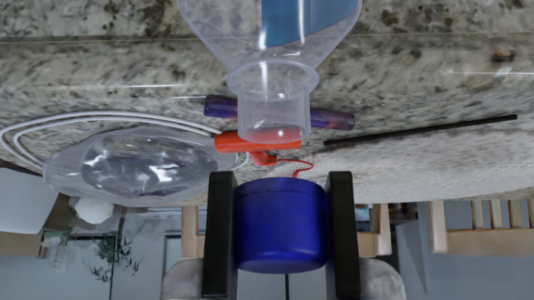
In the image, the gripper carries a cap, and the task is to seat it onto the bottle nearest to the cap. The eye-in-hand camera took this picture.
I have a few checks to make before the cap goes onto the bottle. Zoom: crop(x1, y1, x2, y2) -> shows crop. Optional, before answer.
crop(150, 70, 370, 290)
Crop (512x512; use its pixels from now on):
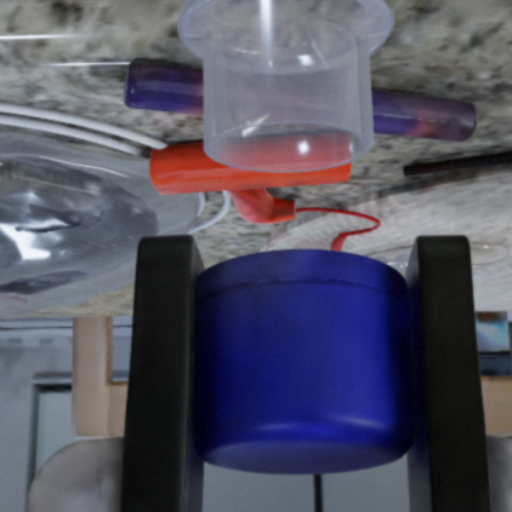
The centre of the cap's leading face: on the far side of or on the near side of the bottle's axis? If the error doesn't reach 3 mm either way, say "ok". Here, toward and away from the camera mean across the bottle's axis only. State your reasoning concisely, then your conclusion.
Leading end at (298, 290), bottle at (288, 148)
Gap along the axis ≈ 21.1 mm
Pushed straight on, it lands at (294, 149)
Its miss has a component of 1.1 px to the far side
Scale that way ≈ 2.15 px/mm
Offset = 1.1 / 2.15 = 0.5 mm
Answer: ok
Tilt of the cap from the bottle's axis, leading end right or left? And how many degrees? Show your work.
Leading end at (298, 290)
20 mm back along its center line: (301, 432)
If it were straight, that would be at (301, 435)
The difference has a component of 0.4 px left
At about 7.47 px/mm, that's 0.4 / 7.47 = 0.1 mm
Its rear end leans asin(0.1 / 20) = 0° that way
Answer: 0 degrees
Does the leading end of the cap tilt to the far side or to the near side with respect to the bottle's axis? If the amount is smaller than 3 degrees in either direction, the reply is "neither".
far side
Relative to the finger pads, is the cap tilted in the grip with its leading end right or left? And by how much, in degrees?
left, 1 degree
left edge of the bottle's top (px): (203, 150)
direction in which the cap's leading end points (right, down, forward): [-0.01, -0.89, 0.45]
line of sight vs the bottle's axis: 71 degrees
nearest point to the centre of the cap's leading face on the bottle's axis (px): (292, 289)
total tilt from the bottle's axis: 11 degrees
